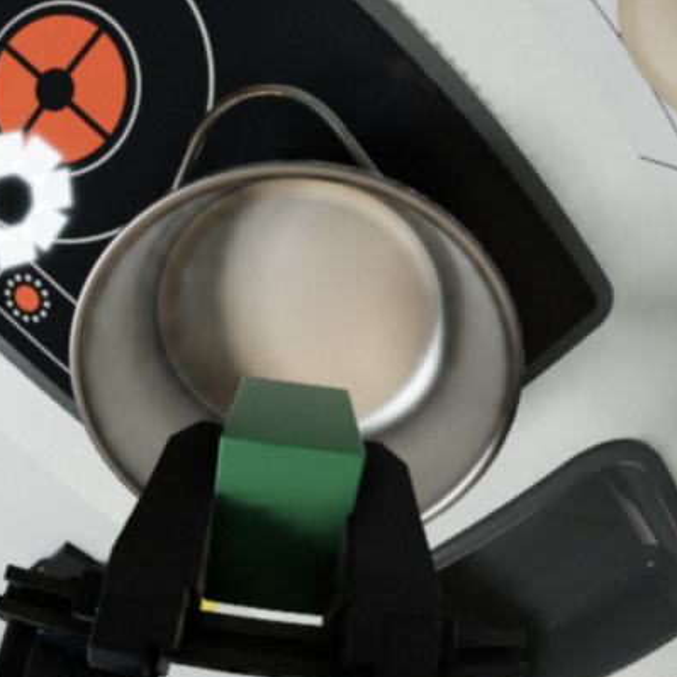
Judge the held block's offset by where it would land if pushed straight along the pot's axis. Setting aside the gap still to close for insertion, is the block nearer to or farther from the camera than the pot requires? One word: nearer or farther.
farther
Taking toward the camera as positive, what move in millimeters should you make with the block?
8.4 mm
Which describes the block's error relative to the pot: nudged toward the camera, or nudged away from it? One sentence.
It's nudged away from the camera.
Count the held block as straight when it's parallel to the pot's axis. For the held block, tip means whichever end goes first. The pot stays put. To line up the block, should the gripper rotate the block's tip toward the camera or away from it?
Rotate the tip 14° toward the camera.
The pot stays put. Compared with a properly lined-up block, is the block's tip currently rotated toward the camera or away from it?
The tip is rotated 14° away from the camera.
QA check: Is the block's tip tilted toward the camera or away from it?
The tip is tilted 14° away from the camera.
